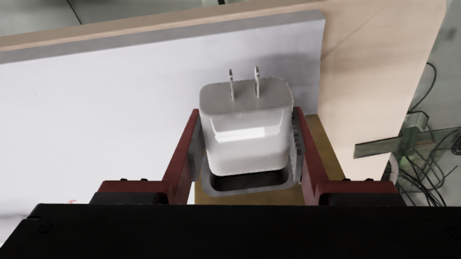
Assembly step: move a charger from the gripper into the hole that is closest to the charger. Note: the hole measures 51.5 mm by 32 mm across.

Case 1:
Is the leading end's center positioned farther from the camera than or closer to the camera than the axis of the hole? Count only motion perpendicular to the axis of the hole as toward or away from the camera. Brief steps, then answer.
Leading end at x=247, y=157, hole at x=247, y=168
Gap along the axis ≈ 15.5 mm
Pushed straight in, it lands at x=248, y=172
Its miss has a component of 4.2 px closer to the camera
Scale that way ≈ 1.2 px/mm
Offset = 4.2 / 1.2 = 3.5 mm
=> closer
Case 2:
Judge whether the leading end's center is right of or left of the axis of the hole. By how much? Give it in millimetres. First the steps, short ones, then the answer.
Leading end at x=247, y=157, hole at x=247, y=168
Gap along the axis ≈ 15.5 mm
Pushed straight in, it lands at x=248, y=172
Its miss has a component of 0.3 px right
Scale that way ≈ 1.52 px/mm
Offset = 0.3 / 1.52 = 0.2 mm
=> right, 0.2 mm
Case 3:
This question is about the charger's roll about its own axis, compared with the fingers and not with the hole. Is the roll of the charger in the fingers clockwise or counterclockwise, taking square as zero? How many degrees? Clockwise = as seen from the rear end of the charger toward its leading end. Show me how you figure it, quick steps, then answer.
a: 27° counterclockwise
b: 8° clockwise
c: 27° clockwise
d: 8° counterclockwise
Across its leading end, its midline runs from x=210, y=161 to x=284, y=152
Square in the fingers, that would run from x=210, y=157 to x=285, y=156
So it's rolled about 8° counterclockwise
=> d
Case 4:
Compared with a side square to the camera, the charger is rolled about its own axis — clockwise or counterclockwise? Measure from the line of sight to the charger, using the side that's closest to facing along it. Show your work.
Across its leading end, its midline runs from x=210, y=161 to x=284, y=152
Square to the camera, that would run from x=210, y=158 to x=285, y=155
So it's rolled about 5° counterclockwise
=> counterclockwise
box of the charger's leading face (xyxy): [209, 137, 289, 178]
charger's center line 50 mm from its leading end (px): x=244, y=92
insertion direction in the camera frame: [0.08, 0.71, 0.70]
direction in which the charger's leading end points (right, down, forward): [0.07, 0.72, 0.69]
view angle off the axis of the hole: 39°
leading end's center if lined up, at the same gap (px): x=246, y=152
